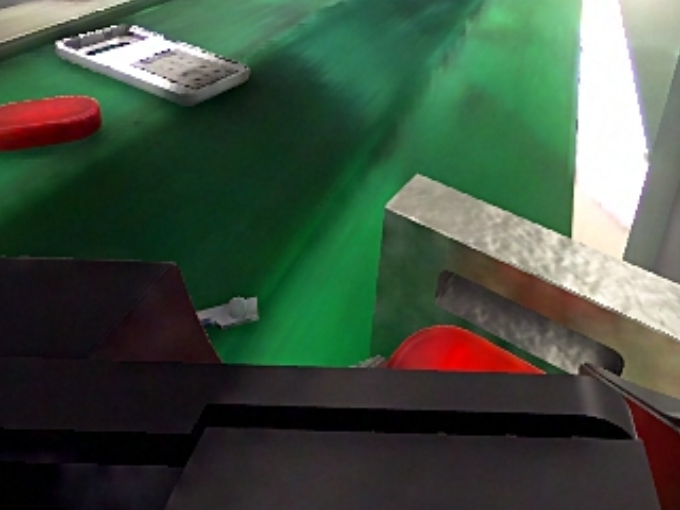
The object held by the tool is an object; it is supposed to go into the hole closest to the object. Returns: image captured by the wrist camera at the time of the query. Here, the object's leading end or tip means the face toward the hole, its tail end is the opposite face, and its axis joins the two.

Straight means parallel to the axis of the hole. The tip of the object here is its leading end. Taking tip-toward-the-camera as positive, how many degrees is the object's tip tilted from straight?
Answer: 12 degrees
